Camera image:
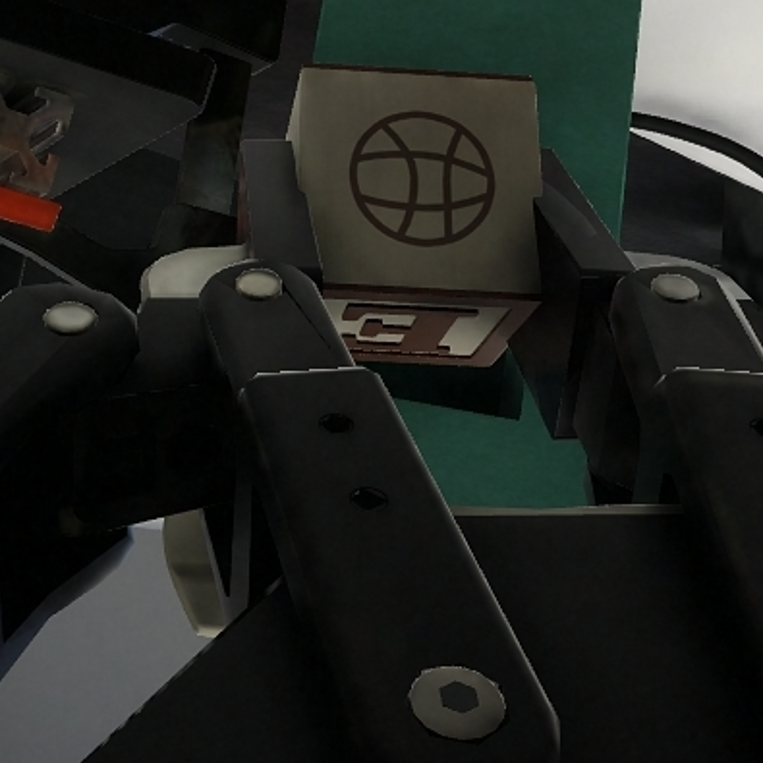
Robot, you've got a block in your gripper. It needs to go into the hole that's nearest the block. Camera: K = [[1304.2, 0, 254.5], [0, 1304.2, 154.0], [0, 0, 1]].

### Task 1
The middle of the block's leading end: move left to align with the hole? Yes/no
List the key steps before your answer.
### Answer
Leading end at (382, 259), hole at (429, 299)
Gap along the axis ≈ 12.4 mm
Pushed straight in, it lands at (372, 278)
Its miss has a component of 55.8 px left
Scale that way ≈ 6.7 px/mm
Offset = 55.8 / 6.7 = 8.3 mm
Answer: no
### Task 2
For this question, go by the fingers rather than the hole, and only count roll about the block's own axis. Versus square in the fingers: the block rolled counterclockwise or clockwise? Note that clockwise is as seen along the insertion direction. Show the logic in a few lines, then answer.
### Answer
Across its leading end, its midline runs from (277, 253) to (486, 265)
Square in the fingers, that would run from (277, 258) to (485, 260)
So it's rolled about 3° clockwise
Answer: clockwise
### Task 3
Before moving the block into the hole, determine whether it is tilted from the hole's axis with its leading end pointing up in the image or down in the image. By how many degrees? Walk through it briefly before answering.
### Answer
Leading end at (382, 259)
20 mm back along its center line: (407, 206)
If it were straight, that would be at (400, 222)
The difference has a component of 16.7 px up in the image
At about 7.67 px/mm, that's 16.7 / 7.67 = 2.2 mm
Its back end leans asin(2.2 / 20) = 6° that way, so its leading end points down in the image
Answer: down, 6°
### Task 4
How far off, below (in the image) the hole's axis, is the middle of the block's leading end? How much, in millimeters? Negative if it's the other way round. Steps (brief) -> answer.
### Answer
Leading end at (382, 259), hole at (429, 299)
Gap along the axis ≈ 12.4 mm
Pushed straight in, it lands at (372, 278)
Its miss has a component of 20.3 px up in the image
Scale that way ≈ 6.6 px/mm
Offset = 20.3 / 6.6 = 3.1 mm
Answer: -3.1
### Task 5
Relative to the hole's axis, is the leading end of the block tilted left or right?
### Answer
left
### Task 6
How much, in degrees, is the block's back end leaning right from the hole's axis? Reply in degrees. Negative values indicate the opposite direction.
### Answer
3
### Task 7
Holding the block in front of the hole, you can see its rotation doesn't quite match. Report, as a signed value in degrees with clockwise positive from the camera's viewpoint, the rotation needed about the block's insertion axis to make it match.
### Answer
+8 degrees
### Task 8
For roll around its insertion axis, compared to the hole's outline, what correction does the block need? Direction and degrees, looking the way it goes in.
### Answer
Clockwise 8°
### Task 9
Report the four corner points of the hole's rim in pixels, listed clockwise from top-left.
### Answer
(343, 183), (543, 218), (520, 421), (310, 382)
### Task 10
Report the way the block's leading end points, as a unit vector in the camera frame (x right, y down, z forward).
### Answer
[-0.07, 0.41, 0.91]
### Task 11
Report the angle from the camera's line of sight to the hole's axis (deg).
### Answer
14°
